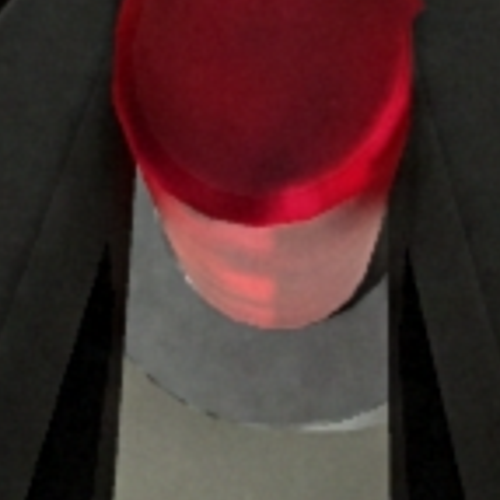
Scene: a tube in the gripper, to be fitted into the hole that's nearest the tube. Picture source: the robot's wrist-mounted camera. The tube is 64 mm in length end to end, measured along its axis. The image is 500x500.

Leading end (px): [272, 231]
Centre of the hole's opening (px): [279, 195]
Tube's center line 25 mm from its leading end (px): [252, 177]
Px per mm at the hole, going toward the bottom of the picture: 14.7
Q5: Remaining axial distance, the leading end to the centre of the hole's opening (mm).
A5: Hard to tell from nearly end-on: about 0 to 11 mm. A look from the side would help.
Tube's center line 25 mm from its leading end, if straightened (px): [197, 195]
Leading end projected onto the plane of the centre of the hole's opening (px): [289, 239]
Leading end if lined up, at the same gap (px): [261, 186]
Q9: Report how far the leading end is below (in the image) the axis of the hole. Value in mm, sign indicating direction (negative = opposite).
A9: 3.0
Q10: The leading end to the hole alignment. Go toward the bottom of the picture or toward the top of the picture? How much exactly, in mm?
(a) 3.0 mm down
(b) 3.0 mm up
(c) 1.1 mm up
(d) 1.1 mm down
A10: b
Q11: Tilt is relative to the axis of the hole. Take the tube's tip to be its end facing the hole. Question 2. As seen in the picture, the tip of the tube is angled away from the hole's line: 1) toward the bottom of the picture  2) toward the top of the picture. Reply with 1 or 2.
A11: 1
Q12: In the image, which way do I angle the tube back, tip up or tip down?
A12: Tip up
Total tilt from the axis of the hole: 8°
